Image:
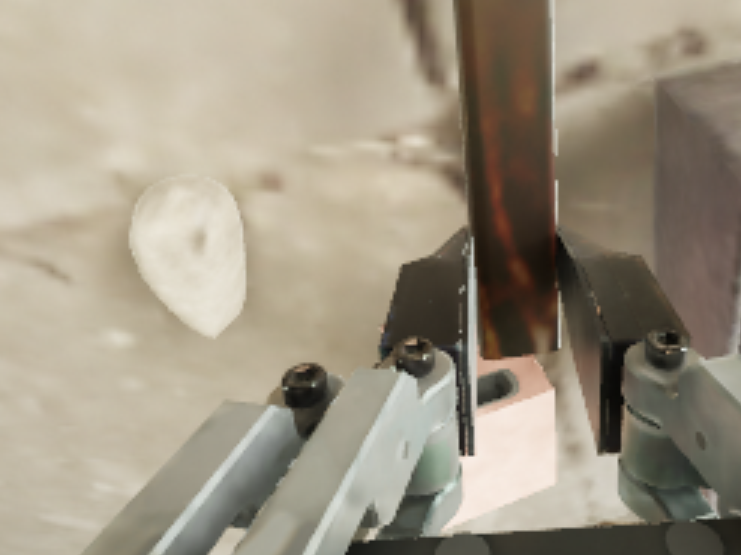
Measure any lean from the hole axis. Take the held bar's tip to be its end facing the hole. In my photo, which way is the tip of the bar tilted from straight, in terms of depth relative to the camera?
Toward the camera
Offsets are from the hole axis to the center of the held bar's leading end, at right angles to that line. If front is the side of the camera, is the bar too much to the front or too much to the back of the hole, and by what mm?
Too much to the front, 6 mm.
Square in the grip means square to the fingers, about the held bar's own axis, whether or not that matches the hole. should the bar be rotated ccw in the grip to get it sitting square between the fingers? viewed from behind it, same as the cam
no
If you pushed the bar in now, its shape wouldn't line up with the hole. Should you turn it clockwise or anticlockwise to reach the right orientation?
Turn it anticlockwise.
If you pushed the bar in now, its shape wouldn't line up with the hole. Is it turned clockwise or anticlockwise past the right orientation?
It's turned clockwise past it.
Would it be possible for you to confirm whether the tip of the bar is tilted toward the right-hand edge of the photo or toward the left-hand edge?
It is tilted toward the left-hand edge.
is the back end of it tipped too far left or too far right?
right
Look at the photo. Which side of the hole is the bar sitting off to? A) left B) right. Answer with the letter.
B
